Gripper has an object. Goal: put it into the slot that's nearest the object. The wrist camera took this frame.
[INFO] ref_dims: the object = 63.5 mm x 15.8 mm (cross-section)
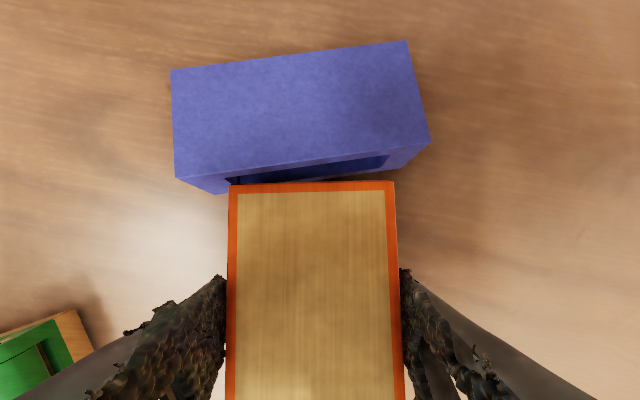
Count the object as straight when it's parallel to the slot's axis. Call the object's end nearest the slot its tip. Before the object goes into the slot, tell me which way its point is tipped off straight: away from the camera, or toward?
Toward
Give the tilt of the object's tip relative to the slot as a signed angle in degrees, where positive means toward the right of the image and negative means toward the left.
+7°
